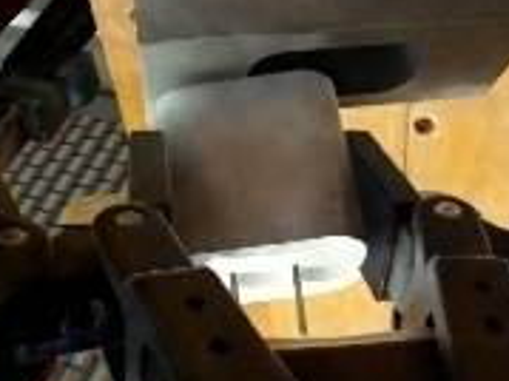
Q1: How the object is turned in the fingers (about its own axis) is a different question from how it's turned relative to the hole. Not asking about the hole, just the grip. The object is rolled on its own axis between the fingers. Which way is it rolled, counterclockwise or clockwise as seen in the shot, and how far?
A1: Counterclockwise, 14°

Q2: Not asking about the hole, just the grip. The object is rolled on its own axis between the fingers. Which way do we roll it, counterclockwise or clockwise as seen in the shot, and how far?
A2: Clockwise, 14°

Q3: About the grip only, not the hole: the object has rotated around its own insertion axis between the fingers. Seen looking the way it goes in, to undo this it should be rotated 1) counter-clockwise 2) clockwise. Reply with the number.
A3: 2

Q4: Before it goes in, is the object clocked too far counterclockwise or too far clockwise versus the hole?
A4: counterclockwise

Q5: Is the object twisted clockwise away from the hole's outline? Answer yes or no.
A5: No

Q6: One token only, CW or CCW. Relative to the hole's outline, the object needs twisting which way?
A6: CW

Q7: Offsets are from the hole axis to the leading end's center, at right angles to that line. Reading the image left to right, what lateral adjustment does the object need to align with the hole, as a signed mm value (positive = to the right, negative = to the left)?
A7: +22.5 mm

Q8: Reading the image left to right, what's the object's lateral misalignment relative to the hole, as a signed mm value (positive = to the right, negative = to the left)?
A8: -22.5 mm

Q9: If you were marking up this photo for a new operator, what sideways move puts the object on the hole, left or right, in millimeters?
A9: Right, 22.5 mm

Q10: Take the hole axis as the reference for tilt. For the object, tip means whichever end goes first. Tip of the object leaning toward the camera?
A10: No

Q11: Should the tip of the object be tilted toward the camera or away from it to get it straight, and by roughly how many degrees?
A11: Toward the camera, 15°
